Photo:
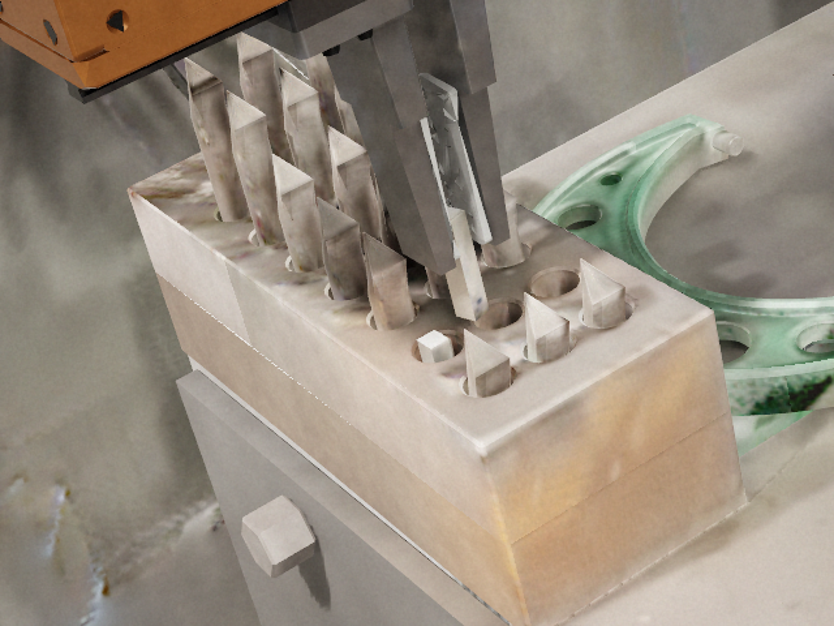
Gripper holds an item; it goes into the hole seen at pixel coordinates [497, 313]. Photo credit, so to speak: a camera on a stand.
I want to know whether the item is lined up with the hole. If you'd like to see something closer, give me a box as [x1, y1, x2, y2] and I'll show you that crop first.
[340, 180, 550, 390]
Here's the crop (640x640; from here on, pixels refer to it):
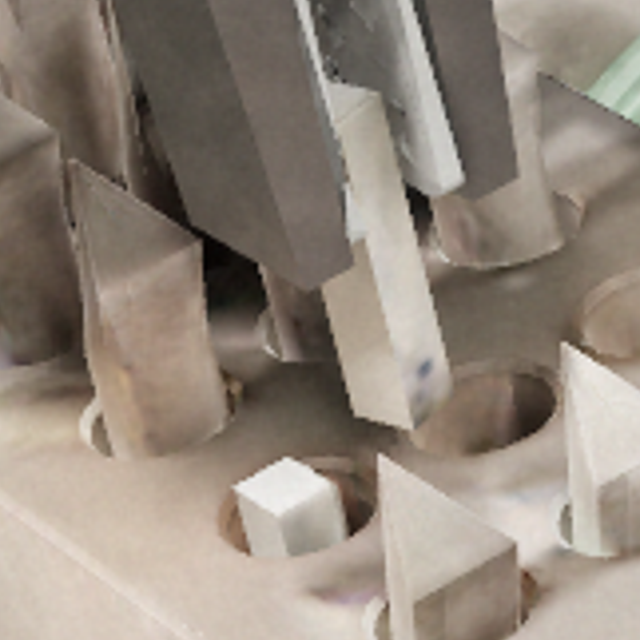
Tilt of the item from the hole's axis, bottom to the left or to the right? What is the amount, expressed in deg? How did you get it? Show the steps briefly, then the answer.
Bottom at (408, 402)
20 mm back along its center line: (351, 176)
If it were straight, that would be at (353, 179)
The difference has a component of 1.1 px to the left
At about 13.52 px/mm, that's 1.1 / 13.52 = 0.1 mm
Its top leans asin(0.1 / 20) = 0° that way
Answer: 0°
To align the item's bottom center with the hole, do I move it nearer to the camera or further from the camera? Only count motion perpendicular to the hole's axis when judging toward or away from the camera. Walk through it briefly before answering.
Bottom at (408, 402), hole at (480, 407)
Gap along the axis ≈ 3.9 mm
Pushed straight in, it lands at (419, 444)
Its miss has a component of 22.1 px nearer to the camera
Scale that way ≈ 6.97 px/mm
Offset = 22.1 / 6.97 = 3.2 mm
Answer: further
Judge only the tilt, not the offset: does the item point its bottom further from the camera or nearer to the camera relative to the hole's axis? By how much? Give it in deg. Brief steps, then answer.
Bottom at (408, 402)
20 mm back along its center line: (351, 176)
If it were straight, that would be at (353, 179)
The difference has a component of 3.2 px further from the camera
At about 6.68 px/mm, that's 3.2 / 6.68 = 0.5 mm
Its top leans asin(0.5 / 20) = 1° that way, so its bottom points nearer to the camera
Answer: nearer, 1°
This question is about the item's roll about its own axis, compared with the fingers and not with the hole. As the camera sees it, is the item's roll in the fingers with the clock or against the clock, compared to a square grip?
against the clock
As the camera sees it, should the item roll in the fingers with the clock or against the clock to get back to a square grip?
with the clock
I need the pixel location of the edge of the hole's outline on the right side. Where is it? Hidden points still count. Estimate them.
(557, 388)
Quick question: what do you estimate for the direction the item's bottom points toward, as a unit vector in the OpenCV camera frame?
[0.23, 0.84, 0.50]
